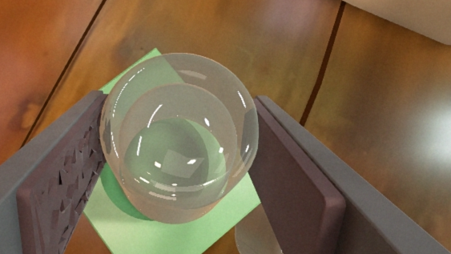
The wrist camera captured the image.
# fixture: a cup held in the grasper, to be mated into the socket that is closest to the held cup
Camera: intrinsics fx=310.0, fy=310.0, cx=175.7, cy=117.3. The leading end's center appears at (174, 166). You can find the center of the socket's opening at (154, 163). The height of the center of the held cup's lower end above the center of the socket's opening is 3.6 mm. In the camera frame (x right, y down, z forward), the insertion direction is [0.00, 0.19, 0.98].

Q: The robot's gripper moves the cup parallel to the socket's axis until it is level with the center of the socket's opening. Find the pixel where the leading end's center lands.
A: (174, 166)

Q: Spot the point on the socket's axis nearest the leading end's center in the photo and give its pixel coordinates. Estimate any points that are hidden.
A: (153, 163)

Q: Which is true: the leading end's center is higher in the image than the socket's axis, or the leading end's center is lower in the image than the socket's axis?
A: lower

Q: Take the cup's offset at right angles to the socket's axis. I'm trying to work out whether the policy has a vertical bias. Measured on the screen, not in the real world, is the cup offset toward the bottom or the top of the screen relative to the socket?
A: Bottom

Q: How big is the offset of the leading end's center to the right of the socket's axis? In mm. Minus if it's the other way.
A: 10

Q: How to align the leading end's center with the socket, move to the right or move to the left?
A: left

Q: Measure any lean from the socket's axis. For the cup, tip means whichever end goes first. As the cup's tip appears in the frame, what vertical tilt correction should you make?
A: Tip tilted up

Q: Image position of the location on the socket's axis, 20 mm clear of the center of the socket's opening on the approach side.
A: (150, 161)

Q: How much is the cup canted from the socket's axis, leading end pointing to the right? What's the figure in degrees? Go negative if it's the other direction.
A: -1

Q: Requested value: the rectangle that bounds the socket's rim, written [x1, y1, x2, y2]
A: [99, 110, 208, 220]

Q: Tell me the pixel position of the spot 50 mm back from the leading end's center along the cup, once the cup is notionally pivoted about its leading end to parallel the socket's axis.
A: (174, 160)

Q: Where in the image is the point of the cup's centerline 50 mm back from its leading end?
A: (178, 135)
